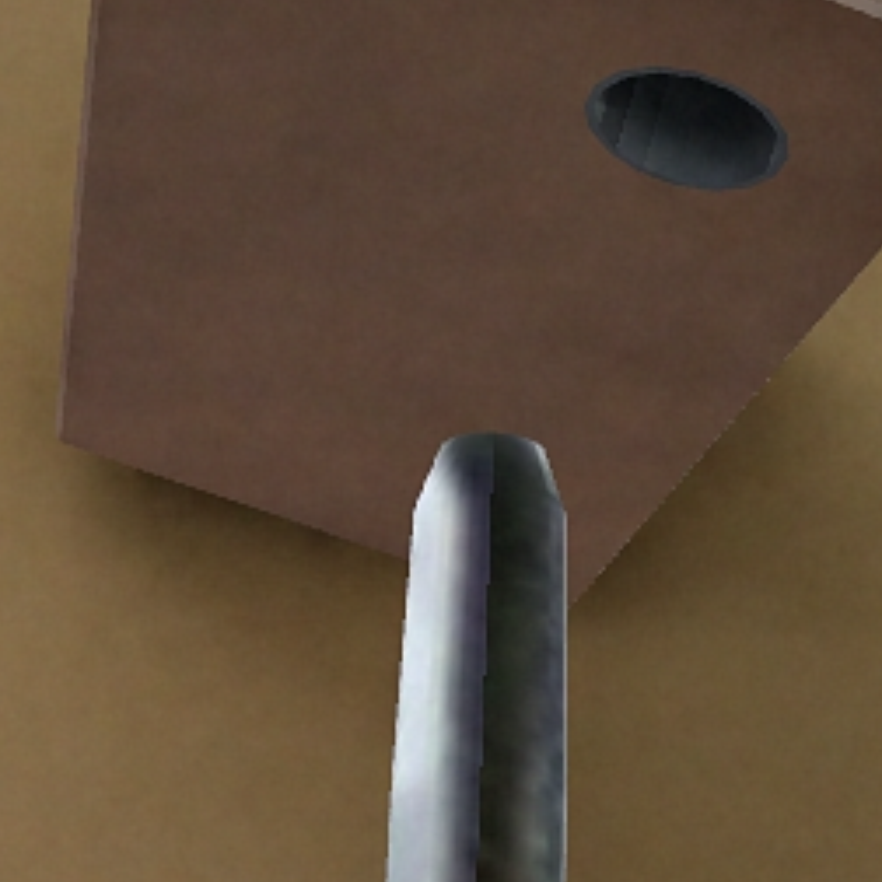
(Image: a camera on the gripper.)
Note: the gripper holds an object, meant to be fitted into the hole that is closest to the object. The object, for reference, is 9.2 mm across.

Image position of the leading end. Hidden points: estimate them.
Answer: [492, 446]
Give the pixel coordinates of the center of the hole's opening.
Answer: [686, 131]
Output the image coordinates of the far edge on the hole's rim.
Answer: [670, 178]
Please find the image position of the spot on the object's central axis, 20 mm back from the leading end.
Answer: [479, 793]
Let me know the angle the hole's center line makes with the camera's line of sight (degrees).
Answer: 58 deg
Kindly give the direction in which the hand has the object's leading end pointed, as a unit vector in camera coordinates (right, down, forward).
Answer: [0.03, -0.96, 0.29]
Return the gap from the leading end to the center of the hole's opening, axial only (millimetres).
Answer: 21.2 mm
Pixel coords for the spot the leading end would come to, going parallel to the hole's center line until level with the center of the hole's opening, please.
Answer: [589, 121]
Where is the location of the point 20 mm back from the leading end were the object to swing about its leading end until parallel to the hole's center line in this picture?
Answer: [393, 780]
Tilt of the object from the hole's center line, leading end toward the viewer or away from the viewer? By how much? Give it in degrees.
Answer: away, 1 deg
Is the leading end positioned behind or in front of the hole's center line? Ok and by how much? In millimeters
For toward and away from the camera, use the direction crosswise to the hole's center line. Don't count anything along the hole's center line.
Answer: behind, 2.0 mm
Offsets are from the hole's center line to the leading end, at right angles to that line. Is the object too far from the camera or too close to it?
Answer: Too far from the camera, by 2.0 mm.
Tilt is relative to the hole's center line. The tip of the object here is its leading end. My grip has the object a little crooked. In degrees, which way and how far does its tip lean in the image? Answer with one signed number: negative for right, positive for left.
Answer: 13°
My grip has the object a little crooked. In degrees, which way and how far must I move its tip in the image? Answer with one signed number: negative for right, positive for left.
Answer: -13°
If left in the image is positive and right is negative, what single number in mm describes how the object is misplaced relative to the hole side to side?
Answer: +5.5 mm
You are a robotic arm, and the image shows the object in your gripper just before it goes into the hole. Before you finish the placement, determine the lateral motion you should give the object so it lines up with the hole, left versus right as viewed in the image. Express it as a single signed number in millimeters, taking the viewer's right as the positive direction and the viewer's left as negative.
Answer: +5.5 mm
